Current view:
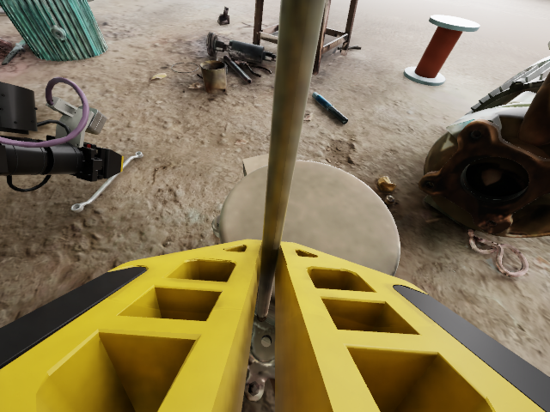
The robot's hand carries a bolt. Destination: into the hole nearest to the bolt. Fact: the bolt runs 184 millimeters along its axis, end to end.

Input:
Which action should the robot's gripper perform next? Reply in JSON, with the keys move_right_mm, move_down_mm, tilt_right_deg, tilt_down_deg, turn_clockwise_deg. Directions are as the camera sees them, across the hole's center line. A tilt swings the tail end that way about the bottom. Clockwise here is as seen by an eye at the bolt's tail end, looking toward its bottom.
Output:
{"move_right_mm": 3.4, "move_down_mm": 8.0, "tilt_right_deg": -1, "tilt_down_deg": 6, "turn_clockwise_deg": 0}
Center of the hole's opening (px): [266, 340]
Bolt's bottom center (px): [261, 316]
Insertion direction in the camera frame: [-0.07, 0.62, 0.78]
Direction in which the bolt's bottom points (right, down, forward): [-0.09, 0.69, 0.72]
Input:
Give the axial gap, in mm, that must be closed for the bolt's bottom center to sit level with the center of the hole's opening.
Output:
Hard to tell when looking along the axis: roughly 12 to 27 mm. A look from the side would help.
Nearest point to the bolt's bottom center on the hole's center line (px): [268, 335]
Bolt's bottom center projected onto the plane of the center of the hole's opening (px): [260, 324]
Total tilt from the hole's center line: 6.0°
